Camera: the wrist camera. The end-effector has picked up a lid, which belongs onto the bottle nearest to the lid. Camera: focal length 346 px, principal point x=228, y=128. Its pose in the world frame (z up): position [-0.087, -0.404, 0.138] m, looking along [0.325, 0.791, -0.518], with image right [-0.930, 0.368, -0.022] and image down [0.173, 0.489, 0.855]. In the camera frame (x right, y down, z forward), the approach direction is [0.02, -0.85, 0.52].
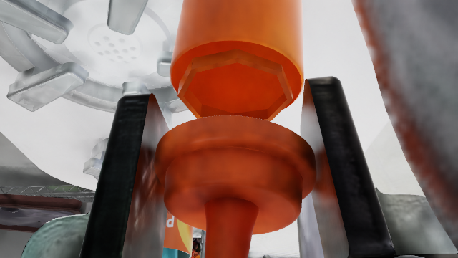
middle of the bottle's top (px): x=234, y=98
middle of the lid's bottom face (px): x=235, y=161
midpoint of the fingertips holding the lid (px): x=229, y=110
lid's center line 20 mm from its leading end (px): x=231, y=252
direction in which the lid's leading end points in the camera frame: [0.04, -0.80, 0.60]
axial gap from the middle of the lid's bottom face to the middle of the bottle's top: 19.1 mm
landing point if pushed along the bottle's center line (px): x=236, y=93
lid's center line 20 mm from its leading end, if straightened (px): x=233, y=255
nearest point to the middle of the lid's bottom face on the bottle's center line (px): x=233, y=165
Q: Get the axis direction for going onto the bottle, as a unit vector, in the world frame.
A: [0.00, 0.00, -1.00]
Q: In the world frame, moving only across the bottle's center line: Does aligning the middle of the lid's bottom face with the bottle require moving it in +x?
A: yes
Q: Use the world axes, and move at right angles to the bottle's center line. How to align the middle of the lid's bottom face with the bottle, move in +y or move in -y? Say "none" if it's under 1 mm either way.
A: +y
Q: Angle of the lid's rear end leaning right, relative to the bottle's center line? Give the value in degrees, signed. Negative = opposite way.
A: -1.3
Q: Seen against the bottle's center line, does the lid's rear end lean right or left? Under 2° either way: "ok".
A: ok
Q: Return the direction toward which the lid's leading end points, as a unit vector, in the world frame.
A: [0.02, 0.10, -0.99]
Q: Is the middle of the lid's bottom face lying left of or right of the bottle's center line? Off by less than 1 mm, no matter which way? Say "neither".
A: neither
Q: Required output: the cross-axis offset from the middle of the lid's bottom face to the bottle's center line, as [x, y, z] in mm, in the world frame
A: [1.1, 1.9, 0.0]
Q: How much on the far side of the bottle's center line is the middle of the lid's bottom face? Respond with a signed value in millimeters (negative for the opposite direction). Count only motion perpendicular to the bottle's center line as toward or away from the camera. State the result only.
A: -2.2
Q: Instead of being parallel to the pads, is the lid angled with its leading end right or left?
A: right
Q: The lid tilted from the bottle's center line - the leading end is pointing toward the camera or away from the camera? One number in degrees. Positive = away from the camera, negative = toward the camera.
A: 5.8
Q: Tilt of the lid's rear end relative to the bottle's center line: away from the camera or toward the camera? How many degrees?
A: toward, 5.8°
